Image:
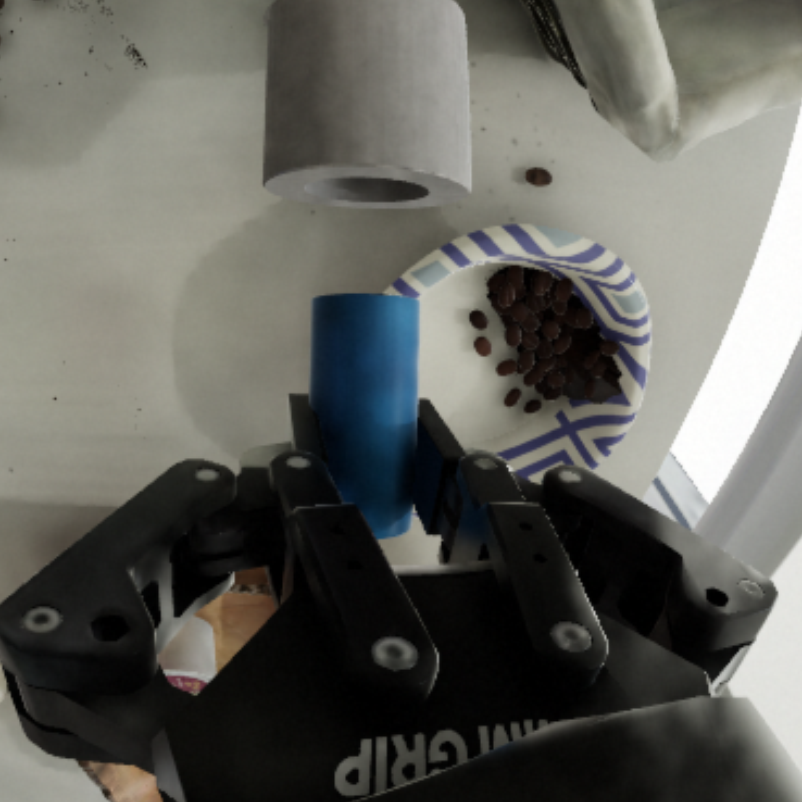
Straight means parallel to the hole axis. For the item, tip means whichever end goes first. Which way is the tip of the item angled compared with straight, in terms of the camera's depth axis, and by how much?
Away from the camera, 5°

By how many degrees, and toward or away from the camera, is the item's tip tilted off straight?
5 degrees, away from the camera.

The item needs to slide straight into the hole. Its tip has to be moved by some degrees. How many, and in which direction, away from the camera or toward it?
5 degrees, toward the camera.
